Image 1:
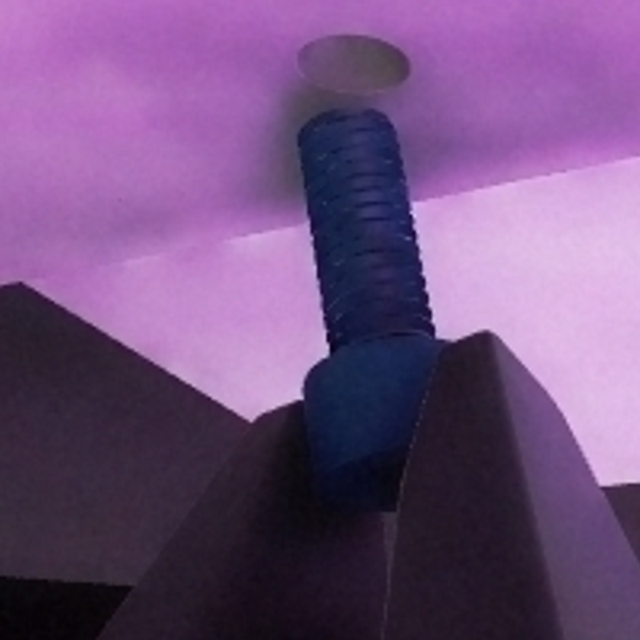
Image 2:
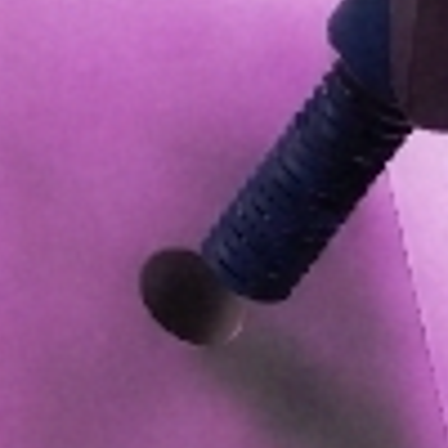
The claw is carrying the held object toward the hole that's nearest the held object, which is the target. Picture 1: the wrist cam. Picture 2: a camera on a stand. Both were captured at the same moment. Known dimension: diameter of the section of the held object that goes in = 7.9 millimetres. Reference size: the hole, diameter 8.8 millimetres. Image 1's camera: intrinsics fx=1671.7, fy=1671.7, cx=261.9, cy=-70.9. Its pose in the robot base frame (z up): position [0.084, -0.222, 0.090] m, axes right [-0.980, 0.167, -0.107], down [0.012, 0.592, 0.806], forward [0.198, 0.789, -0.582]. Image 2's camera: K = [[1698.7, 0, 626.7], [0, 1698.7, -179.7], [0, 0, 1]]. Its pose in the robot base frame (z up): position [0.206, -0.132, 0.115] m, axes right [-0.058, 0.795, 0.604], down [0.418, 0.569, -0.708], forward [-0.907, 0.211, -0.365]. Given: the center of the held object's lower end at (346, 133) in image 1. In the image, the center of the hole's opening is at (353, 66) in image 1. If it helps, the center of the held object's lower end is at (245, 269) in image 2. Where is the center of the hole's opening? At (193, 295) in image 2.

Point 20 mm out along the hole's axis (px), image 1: (332, 301)
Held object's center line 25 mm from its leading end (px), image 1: (399, 440)
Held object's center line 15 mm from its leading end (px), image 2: (356, 119)
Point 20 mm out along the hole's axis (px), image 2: (332, 130)
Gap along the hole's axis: 5.1 mm
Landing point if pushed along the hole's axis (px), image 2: (210, 309)
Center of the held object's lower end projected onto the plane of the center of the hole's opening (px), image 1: (351, 77)
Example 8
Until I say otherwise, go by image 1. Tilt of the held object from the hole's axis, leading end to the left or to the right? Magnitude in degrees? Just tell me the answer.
Left, 13°
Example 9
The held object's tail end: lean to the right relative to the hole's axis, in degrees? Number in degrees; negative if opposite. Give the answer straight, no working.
13
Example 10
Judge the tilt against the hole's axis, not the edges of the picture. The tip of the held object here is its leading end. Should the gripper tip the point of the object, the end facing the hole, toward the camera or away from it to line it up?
Toward the camera
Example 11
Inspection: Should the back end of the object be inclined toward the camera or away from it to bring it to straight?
The back end should be inclined 3° away from the camera.
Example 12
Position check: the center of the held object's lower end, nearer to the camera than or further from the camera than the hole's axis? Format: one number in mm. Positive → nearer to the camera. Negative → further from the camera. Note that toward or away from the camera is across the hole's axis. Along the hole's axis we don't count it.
-1.7
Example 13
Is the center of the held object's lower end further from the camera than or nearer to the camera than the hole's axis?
Further
